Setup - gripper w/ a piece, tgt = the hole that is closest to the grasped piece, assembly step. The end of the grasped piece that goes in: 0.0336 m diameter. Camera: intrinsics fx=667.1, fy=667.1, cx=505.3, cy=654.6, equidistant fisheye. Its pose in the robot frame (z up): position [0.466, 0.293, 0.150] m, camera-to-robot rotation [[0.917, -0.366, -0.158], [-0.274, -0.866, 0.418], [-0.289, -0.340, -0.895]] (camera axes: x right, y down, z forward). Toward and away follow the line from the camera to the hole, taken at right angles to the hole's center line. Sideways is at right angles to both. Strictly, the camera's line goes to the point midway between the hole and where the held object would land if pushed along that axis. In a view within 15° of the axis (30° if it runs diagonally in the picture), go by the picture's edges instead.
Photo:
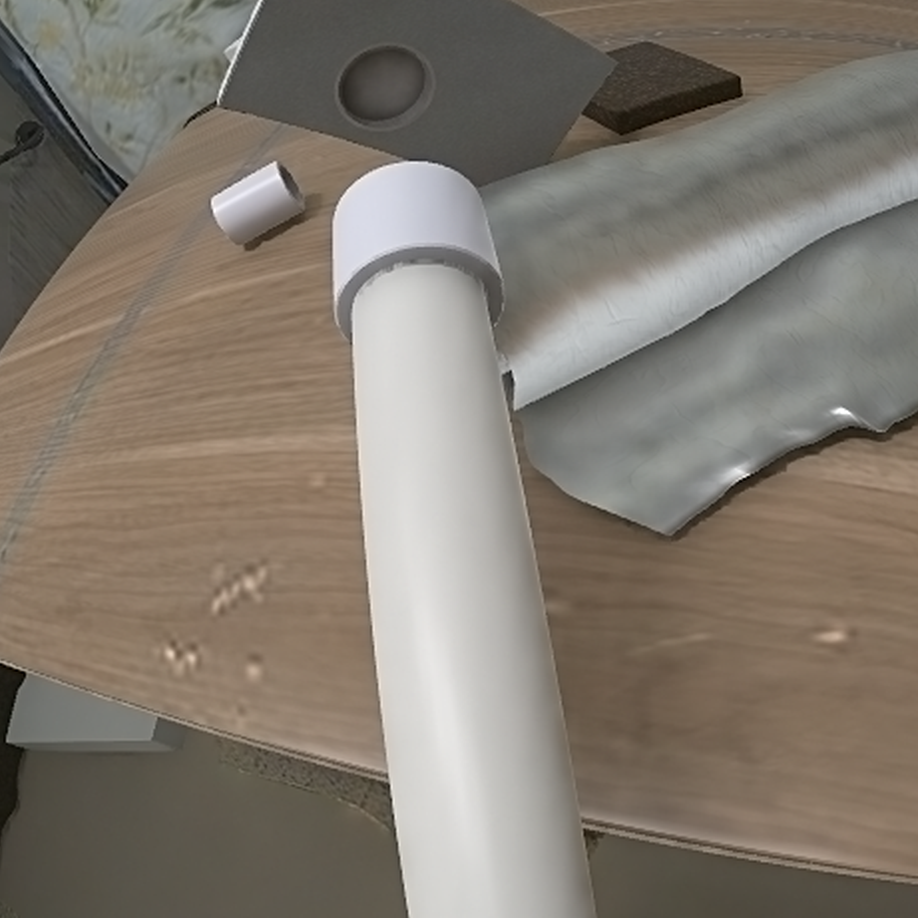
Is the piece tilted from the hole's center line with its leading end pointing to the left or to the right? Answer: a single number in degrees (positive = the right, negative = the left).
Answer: 12
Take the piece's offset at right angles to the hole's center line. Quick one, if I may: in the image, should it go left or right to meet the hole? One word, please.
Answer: right
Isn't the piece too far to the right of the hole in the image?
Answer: No
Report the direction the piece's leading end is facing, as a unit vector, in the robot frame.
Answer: [0.17, 0.98, 0.14]
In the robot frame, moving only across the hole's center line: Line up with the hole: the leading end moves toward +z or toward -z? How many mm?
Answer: 2.6 mm -z
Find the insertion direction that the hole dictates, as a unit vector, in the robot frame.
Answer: [-0.03, 1.00, 0.00]
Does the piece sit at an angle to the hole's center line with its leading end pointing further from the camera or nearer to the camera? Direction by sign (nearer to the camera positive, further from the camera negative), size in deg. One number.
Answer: 7
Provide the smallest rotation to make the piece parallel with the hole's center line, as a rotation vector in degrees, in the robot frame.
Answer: [-8, 0, 12]
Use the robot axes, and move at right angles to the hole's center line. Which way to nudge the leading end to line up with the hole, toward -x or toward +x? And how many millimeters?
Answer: 15.1 mm +x
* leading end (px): (408, 220)
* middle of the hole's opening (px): (385, 87)
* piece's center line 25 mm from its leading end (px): (417, 291)
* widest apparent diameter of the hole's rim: 95 px
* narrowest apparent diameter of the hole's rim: 80 px
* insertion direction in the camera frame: [-0.30, -0.85, 0.42]
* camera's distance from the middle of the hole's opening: 27.3 cm
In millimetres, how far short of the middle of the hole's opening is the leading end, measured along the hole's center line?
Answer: Hard to tell at this size: probably 96 to 125 mm. A closer look would help.
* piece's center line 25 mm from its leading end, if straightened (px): (434, 269)
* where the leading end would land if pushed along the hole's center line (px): (344, 99)
